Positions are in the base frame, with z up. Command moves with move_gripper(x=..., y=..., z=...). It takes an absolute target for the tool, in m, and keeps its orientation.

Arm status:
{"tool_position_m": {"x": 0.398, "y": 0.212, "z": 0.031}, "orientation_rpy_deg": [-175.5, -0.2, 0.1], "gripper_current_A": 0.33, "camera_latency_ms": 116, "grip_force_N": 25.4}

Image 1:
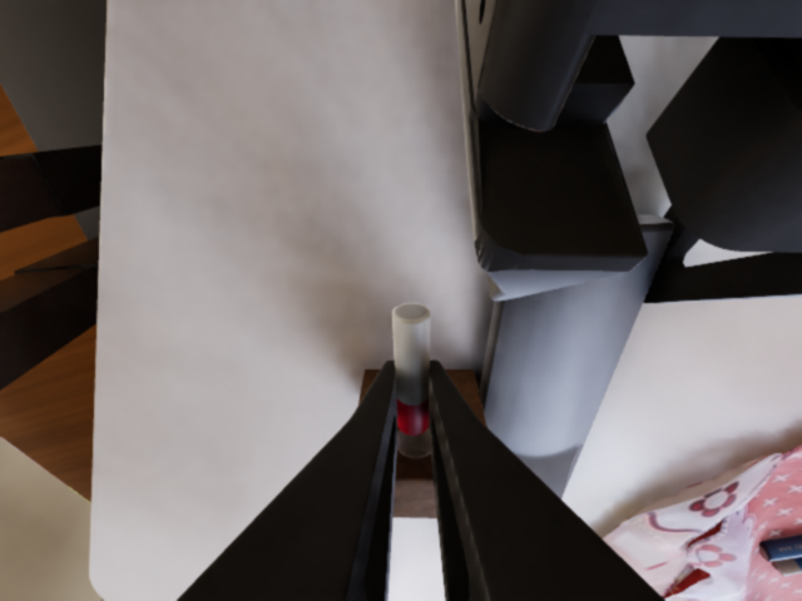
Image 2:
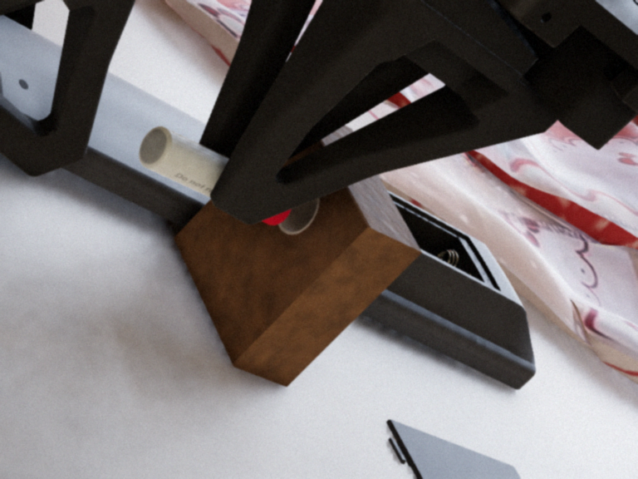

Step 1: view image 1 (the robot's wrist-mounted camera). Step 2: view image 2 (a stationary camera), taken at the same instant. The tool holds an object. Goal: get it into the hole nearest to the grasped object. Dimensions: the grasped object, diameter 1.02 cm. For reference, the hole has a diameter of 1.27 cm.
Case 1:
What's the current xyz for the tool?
{"x": 0.398, "y": 0.212, "z": 0.031}
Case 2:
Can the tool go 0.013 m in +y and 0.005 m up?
move_gripper(x=0.398, y=0.225, z=0.036)
